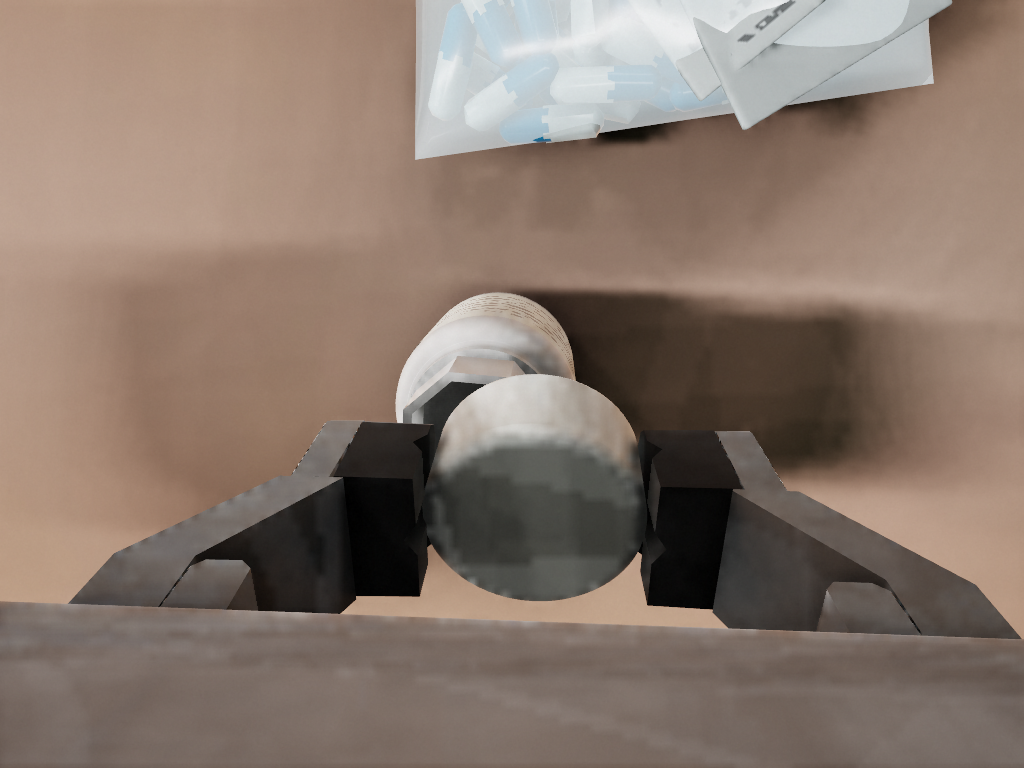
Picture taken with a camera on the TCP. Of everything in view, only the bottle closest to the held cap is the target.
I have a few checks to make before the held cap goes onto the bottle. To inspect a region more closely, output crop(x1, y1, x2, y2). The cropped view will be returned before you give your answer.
crop(260, 160, 760, 660)
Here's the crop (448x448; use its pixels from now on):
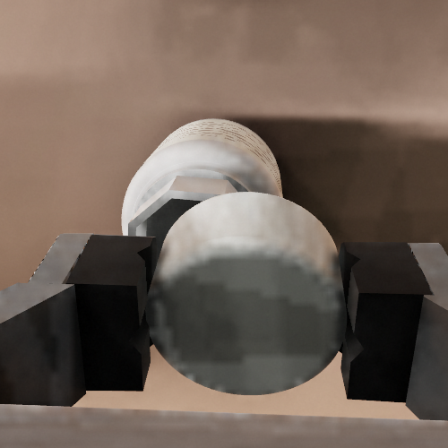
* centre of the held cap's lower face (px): (249, 269)
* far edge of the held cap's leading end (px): (234, 335)
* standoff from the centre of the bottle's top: 4.1 mm
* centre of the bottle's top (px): (192, 255)
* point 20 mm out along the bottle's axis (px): (176, 306)
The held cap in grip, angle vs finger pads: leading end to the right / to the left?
right
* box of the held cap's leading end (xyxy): [160, 191, 339, 336]
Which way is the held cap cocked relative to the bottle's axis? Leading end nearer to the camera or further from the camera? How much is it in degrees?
nearer, 14°
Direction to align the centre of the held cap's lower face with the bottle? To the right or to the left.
left
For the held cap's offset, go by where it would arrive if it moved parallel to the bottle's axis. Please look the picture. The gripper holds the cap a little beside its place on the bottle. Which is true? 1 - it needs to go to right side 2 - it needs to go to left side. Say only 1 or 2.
2
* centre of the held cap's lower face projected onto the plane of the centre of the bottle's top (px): (249, 259)
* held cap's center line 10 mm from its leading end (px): (245, 308)
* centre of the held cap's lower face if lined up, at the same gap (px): (189, 264)
